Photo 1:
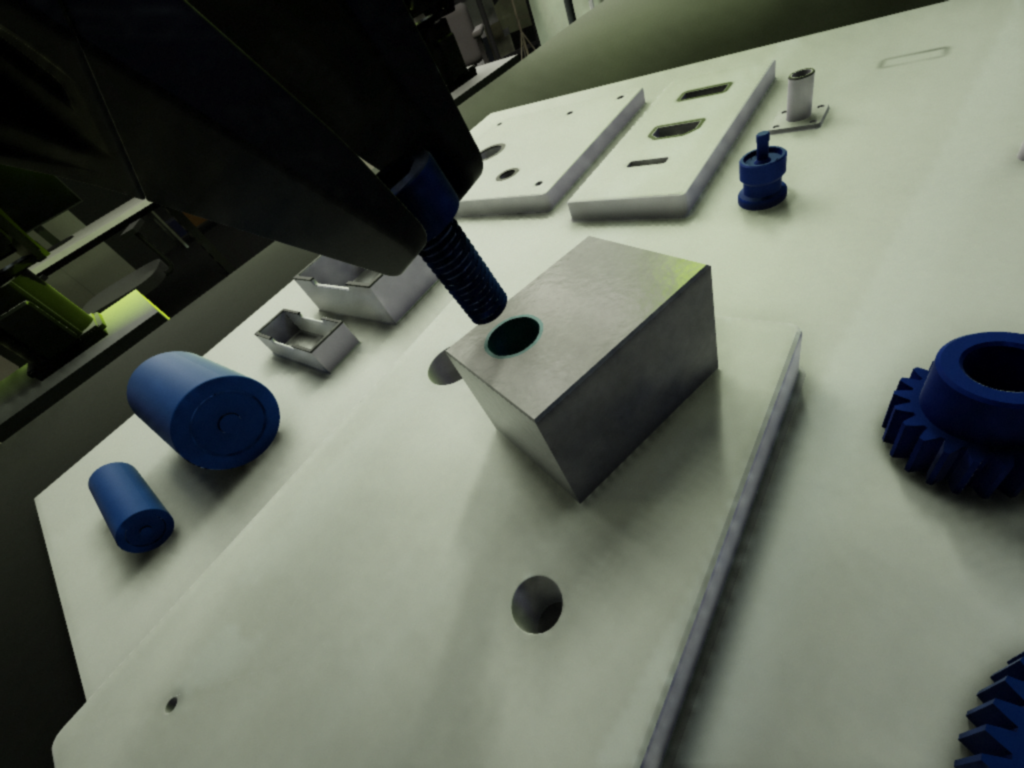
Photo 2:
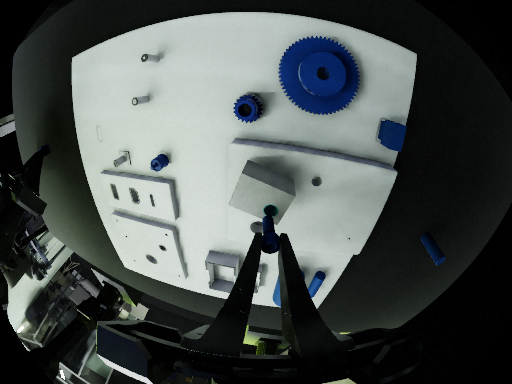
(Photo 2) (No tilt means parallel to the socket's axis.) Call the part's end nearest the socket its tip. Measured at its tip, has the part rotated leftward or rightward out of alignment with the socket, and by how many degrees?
Leftward, 9°

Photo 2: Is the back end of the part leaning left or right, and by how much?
Right, 9°

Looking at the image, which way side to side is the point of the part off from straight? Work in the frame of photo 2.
Left

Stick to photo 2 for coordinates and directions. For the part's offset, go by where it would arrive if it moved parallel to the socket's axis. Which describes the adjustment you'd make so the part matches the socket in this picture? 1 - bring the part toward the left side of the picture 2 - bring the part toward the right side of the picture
2

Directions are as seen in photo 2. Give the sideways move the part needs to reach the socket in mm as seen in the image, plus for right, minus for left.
+2 mm

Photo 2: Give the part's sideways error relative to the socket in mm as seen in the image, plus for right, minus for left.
-2 mm

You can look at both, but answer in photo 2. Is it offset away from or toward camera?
Away

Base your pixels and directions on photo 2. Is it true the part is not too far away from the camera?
No
